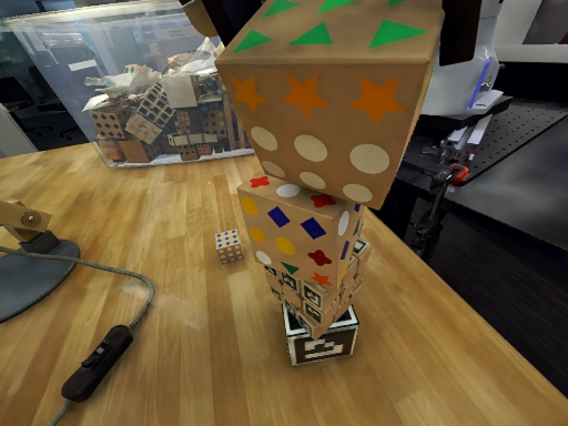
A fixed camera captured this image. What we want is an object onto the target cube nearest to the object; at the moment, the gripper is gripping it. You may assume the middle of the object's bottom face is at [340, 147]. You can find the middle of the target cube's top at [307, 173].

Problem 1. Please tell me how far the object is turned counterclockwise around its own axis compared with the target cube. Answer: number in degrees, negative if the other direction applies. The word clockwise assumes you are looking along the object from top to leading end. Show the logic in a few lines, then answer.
Across its leading end, its midline runs from [291, 137] to [401, 161]
Matched to the target cube, that would run from [291, 136] to [400, 162]
So it's rolled about 2° counterclockwise
Final answer: 2

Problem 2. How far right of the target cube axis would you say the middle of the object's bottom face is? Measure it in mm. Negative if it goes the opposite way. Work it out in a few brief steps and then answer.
Leading end at [340, 147], target cube at [307, 173]
Gap along the axis ≈ 15.5 mm
Pushed straight on, it lands at [338, 176]
Its miss has a component of 31.3 px right
Scale that way ≈ 1.89 px/mm
Offset = 31.3 / 1.89 = 16.6 mm
Final answer: 16.6

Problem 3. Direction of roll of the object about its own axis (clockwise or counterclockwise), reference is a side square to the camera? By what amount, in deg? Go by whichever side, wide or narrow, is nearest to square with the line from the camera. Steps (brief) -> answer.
Across its leading end, its midline runs from [291, 137] to [401, 161]
Square to the camera, that would run from [284, 152] to [403, 142]
So it's rolled about 23° clockwise
Final answer: 23 degrees clockwise

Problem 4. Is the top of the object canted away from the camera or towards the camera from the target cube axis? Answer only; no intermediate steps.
Towards

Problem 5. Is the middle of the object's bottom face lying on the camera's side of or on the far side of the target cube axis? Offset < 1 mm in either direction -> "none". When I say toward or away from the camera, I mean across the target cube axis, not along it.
Camera's side

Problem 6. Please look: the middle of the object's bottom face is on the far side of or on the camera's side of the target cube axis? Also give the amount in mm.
3.3 mm to the camera's side

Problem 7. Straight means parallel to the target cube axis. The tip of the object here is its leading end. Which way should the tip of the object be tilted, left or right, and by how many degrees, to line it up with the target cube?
Left, 5 degrees

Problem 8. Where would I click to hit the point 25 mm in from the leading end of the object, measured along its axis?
[339, 101]

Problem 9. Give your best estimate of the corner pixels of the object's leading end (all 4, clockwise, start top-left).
[313, 103], [418, 118], [380, 212], [264, 176]

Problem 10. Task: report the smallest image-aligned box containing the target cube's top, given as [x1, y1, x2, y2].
[234, 146, 376, 217]

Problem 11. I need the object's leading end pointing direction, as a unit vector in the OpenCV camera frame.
[0.22, 0.50, 0.84]
